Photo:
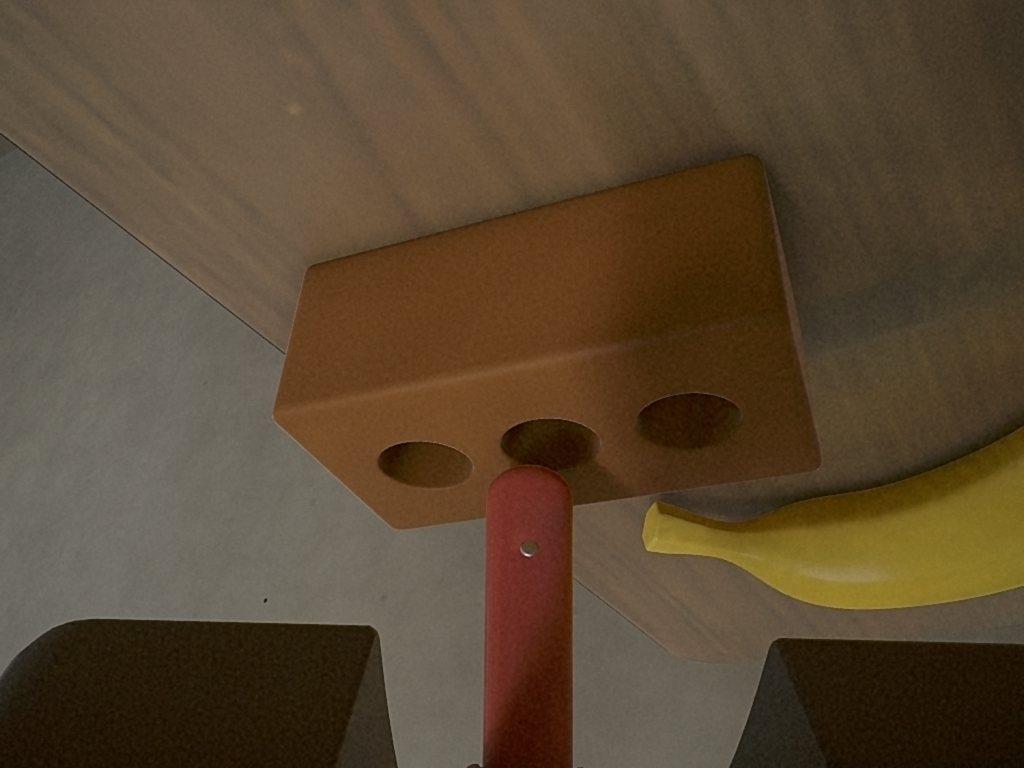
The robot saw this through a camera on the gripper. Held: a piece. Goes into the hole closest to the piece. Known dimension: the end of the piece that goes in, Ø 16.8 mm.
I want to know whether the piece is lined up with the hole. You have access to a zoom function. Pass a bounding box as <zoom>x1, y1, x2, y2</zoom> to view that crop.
<zoom>250, 248, 770, 768</zoom>
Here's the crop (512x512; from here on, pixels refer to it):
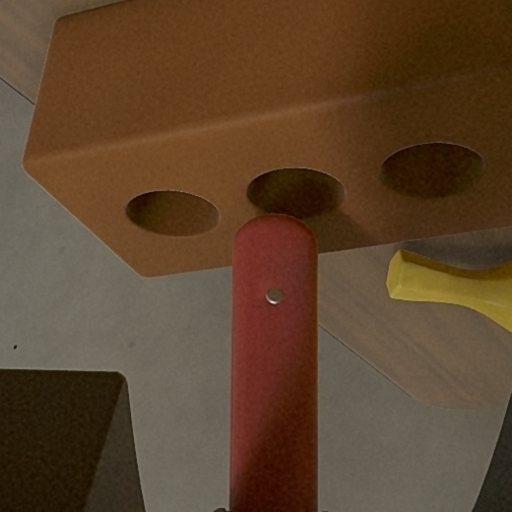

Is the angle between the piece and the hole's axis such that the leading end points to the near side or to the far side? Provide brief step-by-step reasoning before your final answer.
Leading end at [275, 220]
30 mm back along its center line: [274, 369]
If it were straight, that would be at [272, 365]
The difference has a component of 3.8 px to the far side
At about 1.98 px/mm, that's 3.8 / 1.98 = 1.9 mm
Its tail end leans asin(1.9 / 30) = 4° that way, so its leading end points to the near side
Final answer: Near side

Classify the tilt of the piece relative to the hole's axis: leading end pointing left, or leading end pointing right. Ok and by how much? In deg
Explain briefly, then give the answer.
Leading end at [275, 220]
30 mm back along its center line: [274, 369]
If it were straight, that would be at [272, 365]
The difference has a component of 2.0 px right
At about 5.5 px/mm, that's 2.0 / 5.5 = 0.4 mm
Its tail end leans asin(0.4 / 30) = 1° that way, so its leading end points left
Final answer: Left, 1°

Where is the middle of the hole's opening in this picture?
[296, 194]

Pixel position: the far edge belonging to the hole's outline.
[295, 219]

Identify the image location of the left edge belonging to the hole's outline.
[247, 193]

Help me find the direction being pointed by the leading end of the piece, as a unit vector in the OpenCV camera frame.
[0.02, -0.86, 0.52]

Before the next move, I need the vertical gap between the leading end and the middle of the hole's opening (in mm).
6.0 mm

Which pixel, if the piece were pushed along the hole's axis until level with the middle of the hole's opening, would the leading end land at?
[276, 194]

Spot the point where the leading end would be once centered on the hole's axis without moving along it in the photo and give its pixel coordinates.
[296, 220]
